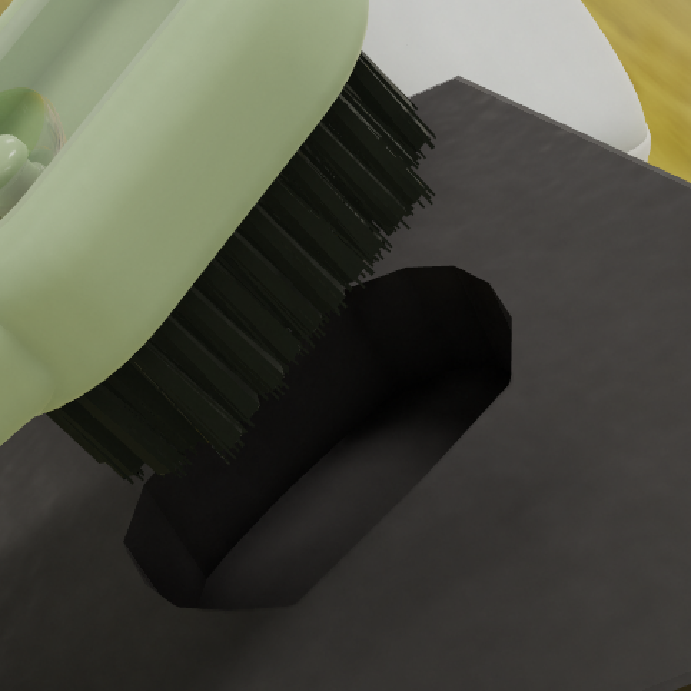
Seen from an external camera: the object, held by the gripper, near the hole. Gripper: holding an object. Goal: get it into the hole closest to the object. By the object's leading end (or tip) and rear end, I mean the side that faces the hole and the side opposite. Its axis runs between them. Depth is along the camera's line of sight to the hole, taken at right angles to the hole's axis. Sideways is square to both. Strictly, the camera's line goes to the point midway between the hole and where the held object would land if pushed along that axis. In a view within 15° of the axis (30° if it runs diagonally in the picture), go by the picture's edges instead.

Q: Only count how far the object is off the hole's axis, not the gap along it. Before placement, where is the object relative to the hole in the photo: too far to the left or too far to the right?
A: It's too far to the right.

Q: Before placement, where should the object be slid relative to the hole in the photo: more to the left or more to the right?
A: It should be slid more to the left.

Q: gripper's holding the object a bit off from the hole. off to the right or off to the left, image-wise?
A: to the right

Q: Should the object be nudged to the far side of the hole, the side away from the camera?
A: Yes

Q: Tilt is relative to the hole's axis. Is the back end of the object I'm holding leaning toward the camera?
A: No.

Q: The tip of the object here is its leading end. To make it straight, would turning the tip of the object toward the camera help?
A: No

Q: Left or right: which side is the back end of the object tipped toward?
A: Left

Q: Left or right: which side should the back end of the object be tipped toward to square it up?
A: Right

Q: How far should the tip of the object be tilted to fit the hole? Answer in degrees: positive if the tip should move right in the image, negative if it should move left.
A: -13°
